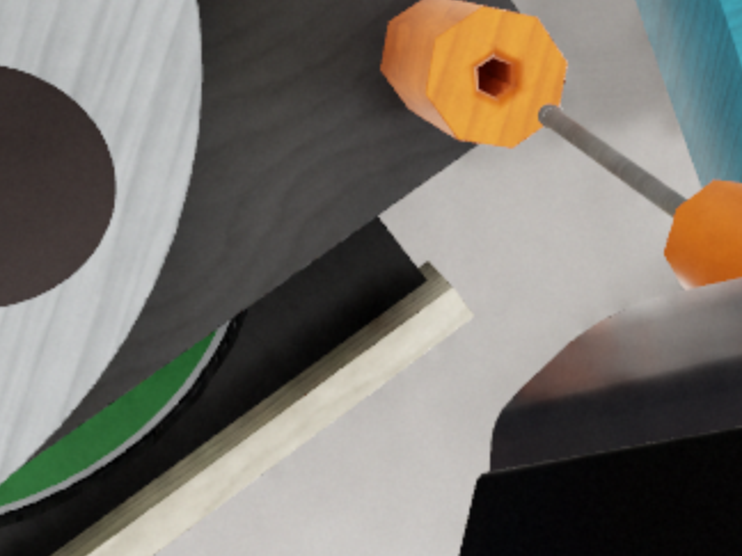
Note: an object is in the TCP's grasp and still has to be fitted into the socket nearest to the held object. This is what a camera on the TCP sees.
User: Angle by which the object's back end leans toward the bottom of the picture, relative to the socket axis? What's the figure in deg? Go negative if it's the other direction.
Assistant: 12

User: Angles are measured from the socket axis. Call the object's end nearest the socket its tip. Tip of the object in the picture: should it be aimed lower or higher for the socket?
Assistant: lower

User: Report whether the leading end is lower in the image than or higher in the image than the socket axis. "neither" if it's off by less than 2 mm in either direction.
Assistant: Lower

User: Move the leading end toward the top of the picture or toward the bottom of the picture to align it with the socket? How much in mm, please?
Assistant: Up, 2.9 mm

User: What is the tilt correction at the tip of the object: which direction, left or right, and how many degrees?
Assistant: Right, 10°

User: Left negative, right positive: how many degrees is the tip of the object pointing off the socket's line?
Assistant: -10°
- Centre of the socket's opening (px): (498, 78)
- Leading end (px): (544, 112)
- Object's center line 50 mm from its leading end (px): (721, 238)
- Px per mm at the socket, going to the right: 6.1

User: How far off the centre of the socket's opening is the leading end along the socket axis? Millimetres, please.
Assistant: Hard to tell when looking along the axis: roughly 20 to 45 mm. A look from the side would help.
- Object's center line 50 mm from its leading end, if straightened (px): (659, 162)
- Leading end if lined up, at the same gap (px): (536, 93)
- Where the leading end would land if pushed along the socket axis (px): (506, 95)
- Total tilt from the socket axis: 15°
